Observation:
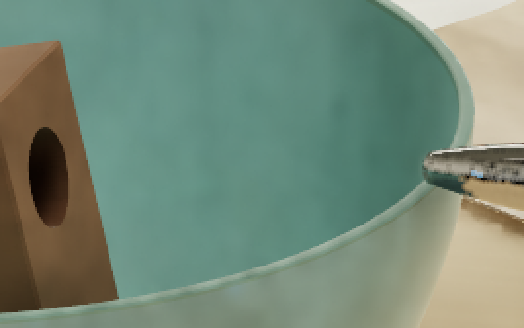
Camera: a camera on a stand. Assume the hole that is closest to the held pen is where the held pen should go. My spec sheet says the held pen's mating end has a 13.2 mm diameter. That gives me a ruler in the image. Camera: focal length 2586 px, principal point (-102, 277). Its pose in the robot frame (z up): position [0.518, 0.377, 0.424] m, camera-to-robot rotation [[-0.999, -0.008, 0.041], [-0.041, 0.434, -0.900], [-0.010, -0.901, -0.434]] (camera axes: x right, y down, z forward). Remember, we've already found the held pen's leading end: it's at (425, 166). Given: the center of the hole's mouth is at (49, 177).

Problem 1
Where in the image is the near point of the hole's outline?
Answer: (29, 179)
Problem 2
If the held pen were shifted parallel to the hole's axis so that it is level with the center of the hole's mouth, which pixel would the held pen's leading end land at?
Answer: (62, 200)
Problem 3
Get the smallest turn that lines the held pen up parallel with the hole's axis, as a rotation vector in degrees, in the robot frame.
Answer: [4, 10, 2]
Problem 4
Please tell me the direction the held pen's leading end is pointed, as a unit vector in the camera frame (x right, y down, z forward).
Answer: [-0.91, -0.11, 0.40]
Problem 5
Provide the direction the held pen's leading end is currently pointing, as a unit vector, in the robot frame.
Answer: [0.92, -0.38, -0.06]
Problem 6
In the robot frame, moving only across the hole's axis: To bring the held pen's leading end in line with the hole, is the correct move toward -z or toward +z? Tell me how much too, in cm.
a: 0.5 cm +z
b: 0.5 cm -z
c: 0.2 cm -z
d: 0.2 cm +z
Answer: a
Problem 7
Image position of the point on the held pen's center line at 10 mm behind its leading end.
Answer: (498, 174)
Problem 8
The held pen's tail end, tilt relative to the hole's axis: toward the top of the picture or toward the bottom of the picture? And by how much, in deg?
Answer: 11° down
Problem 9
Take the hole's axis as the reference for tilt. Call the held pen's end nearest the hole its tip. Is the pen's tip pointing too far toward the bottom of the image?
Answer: No
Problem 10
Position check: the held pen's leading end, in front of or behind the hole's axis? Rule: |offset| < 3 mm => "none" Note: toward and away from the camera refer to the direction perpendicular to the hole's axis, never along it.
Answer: Behind
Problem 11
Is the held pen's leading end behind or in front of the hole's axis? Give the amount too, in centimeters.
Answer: 0.4 cm behind
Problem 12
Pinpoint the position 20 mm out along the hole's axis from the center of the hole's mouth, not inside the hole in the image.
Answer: (180, 164)
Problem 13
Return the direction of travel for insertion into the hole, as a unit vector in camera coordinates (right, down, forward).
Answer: [-0.90, 0.07, 0.44]
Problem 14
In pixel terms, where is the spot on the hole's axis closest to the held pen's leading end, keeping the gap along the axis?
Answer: (415, 141)
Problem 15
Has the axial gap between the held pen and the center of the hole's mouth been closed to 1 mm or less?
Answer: No
